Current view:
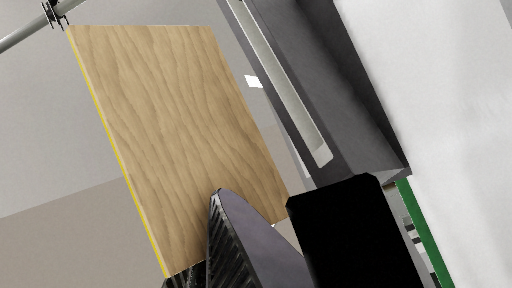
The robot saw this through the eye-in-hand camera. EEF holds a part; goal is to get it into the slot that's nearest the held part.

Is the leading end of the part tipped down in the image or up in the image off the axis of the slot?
up
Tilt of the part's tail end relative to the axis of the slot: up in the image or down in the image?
down
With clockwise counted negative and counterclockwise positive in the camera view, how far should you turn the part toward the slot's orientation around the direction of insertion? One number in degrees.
+11°
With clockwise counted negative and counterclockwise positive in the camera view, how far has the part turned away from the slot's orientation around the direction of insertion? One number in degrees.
-11°
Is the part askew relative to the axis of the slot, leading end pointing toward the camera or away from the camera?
away
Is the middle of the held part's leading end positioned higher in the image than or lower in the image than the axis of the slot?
lower
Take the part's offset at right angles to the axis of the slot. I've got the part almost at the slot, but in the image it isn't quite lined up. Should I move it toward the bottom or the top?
top
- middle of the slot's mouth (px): [268, 60]
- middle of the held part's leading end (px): [249, 116]
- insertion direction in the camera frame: [0.73, -0.02, 0.69]
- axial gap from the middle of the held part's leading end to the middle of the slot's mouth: 8 mm
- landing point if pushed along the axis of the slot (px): [267, 117]
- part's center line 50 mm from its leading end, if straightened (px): [107, 112]
